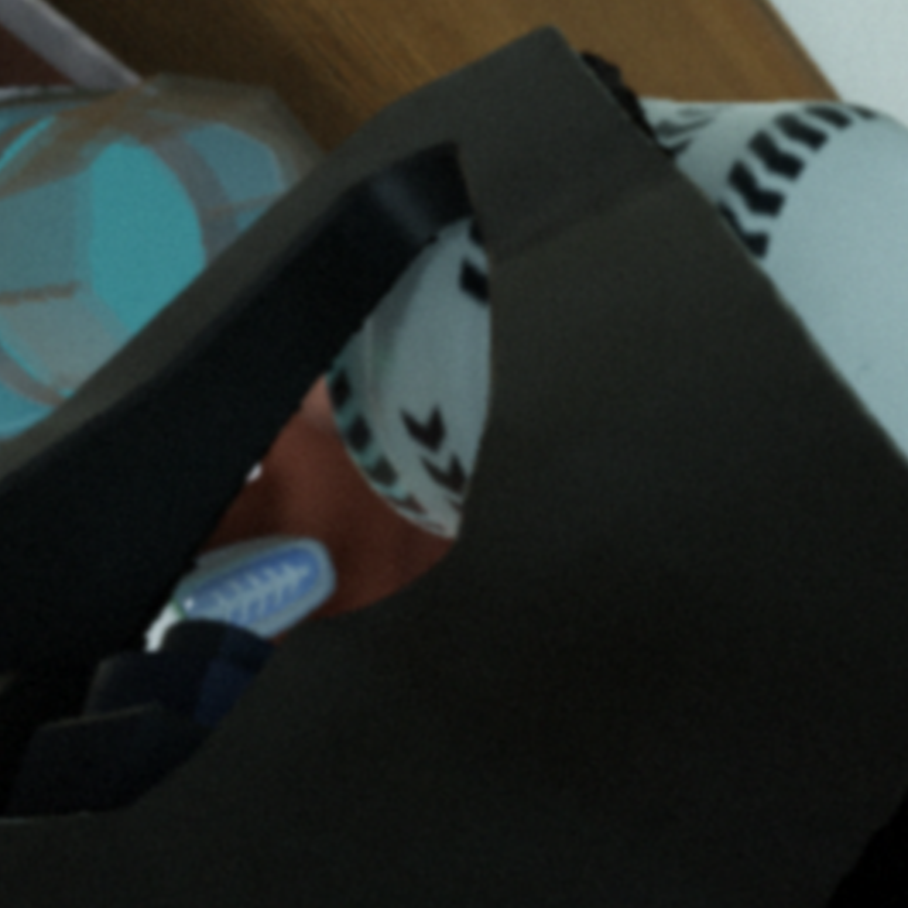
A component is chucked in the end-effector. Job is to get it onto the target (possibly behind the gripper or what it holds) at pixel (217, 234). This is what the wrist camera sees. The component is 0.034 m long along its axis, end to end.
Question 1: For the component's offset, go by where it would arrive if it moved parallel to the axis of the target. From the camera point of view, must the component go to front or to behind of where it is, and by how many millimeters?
To front, 13.7 mm
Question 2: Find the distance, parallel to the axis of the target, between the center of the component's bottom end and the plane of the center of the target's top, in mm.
16.5 mm
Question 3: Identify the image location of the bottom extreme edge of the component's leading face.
(515, 532)
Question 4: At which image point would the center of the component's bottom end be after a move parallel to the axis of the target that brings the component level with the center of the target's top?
(375, 336)
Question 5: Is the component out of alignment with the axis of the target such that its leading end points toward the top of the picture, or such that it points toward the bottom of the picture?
Up
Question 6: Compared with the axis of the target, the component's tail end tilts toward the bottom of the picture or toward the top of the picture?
Down
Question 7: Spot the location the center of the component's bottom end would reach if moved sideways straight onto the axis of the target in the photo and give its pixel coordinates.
(327, 211)
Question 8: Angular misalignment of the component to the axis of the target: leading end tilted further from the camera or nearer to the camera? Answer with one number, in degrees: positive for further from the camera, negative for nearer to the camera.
2
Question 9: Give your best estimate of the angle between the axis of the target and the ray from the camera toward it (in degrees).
28
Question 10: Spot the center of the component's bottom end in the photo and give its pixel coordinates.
(498, 327)
